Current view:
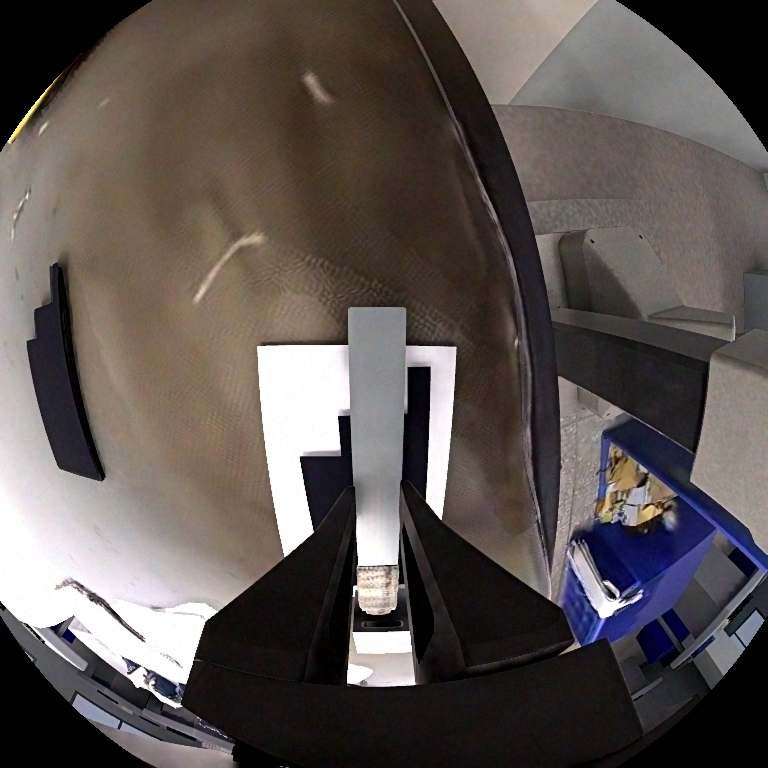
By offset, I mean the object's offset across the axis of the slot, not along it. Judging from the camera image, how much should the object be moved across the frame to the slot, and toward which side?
1.8 mm toward the right
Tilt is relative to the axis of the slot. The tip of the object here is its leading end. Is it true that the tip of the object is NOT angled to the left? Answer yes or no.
no
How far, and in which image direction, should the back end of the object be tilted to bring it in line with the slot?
2° to the left
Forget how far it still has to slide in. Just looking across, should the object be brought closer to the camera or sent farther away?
farther away
